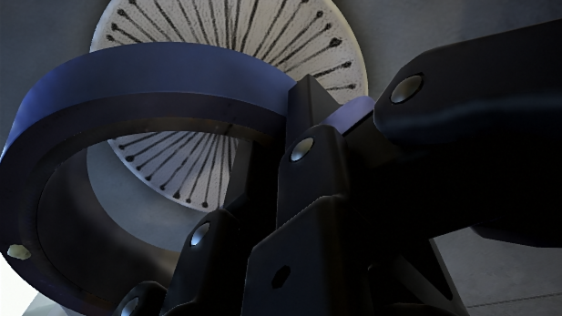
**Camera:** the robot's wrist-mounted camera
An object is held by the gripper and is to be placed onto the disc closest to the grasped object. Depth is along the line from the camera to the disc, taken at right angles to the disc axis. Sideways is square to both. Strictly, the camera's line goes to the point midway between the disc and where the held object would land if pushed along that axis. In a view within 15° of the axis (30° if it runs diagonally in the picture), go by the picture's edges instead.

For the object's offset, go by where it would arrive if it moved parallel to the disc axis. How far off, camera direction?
14.4 mm too far from the camera.
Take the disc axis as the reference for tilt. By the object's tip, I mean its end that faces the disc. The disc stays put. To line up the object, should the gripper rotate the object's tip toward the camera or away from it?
Rotate the tip 5° away from the camera.
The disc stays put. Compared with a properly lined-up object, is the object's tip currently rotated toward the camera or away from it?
The tip is rotated 5° toward the camera.
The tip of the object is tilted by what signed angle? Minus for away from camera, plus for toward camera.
+5°
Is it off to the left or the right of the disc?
left
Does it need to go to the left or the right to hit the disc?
right
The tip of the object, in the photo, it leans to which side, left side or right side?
left
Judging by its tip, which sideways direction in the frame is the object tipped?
Left
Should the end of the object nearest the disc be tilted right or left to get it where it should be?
right
